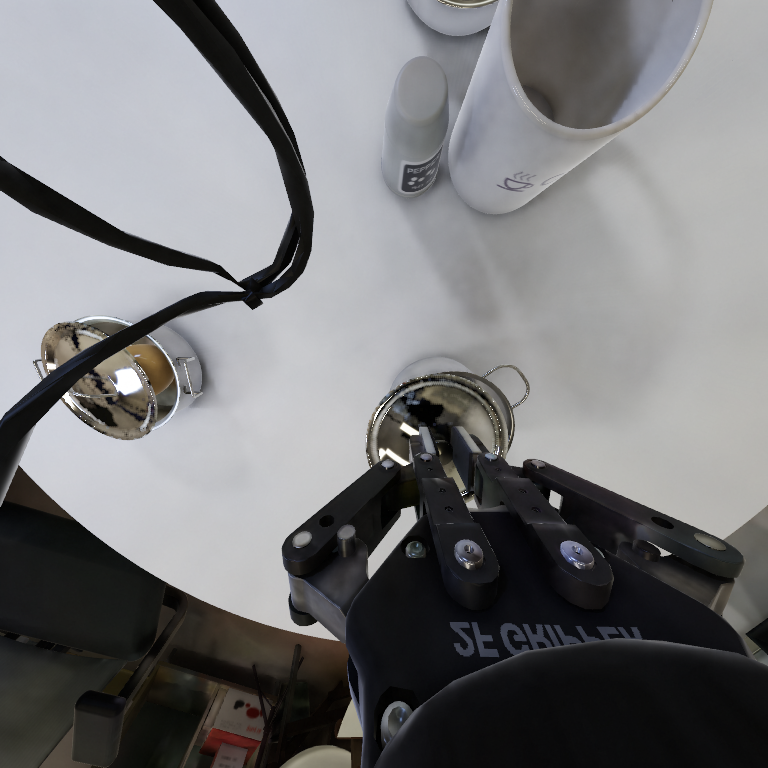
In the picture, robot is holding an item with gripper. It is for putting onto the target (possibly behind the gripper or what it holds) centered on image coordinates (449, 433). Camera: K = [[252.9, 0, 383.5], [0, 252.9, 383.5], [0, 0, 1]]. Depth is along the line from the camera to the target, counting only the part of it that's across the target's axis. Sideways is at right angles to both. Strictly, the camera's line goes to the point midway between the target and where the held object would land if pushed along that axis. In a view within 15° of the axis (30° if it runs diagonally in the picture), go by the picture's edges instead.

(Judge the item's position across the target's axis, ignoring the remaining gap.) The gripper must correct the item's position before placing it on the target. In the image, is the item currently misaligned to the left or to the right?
To the left
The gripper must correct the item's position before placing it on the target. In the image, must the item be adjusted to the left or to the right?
To the right
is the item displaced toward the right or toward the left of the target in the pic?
toward the left
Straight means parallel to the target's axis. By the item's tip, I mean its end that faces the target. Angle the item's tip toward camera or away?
toward
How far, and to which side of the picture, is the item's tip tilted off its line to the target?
4° to the left
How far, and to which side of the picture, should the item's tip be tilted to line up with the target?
4° to the right
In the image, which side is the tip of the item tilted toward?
Left
